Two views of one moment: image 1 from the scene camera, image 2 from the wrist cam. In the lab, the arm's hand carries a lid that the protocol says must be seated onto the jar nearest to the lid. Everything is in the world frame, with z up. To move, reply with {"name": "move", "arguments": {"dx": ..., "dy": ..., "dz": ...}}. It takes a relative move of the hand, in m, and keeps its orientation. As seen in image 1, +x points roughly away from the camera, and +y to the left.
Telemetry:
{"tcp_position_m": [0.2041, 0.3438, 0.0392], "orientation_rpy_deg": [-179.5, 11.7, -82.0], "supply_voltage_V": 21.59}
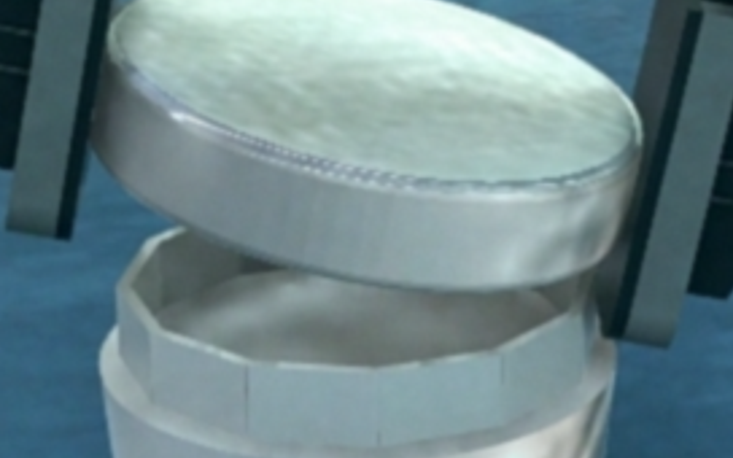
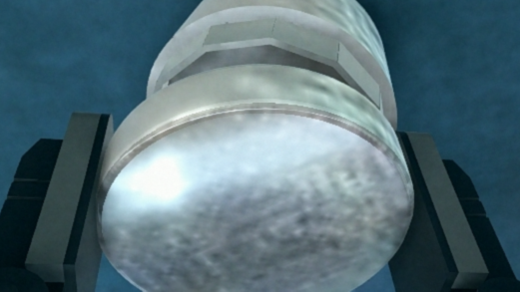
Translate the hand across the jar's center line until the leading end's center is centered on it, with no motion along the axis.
{"name": "move", "arguments": {"dx": 0.0002, "dy": -0.0001, "dz": 0.0000}}
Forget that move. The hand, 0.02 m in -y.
{"name": "move", "arguments": {"dx": 0.0000, "dy": -0.0200, "dz": 0.0000}}
